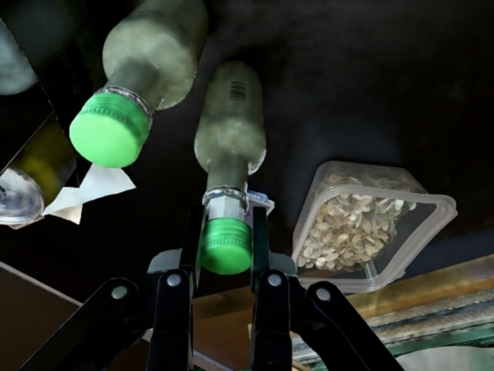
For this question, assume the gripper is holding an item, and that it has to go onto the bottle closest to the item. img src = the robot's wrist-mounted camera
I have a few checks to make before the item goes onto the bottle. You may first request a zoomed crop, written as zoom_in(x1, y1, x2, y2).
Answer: zoom_in(190, 180, 290, 280)
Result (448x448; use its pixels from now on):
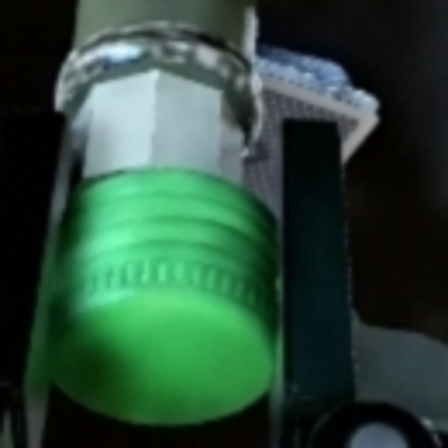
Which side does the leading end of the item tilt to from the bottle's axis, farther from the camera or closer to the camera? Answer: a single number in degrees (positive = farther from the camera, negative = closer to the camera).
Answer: 0
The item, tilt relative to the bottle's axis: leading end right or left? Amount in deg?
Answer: left, 1°
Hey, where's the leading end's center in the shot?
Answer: (169, 233)
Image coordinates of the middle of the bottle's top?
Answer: (149, 223)
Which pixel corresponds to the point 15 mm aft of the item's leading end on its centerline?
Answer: (164, 349)
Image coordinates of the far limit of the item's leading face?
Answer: (164, 300)
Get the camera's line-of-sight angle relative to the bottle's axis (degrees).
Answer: 52°
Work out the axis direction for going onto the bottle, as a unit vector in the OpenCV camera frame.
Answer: [0.01, -0.69, 0.72]
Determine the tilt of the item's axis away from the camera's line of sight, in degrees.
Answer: 53°
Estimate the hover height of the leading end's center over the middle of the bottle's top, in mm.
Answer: 1.1 mm
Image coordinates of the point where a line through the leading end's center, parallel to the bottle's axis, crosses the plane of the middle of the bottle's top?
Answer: (170, 225)
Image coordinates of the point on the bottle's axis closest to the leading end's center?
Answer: (148, 231)
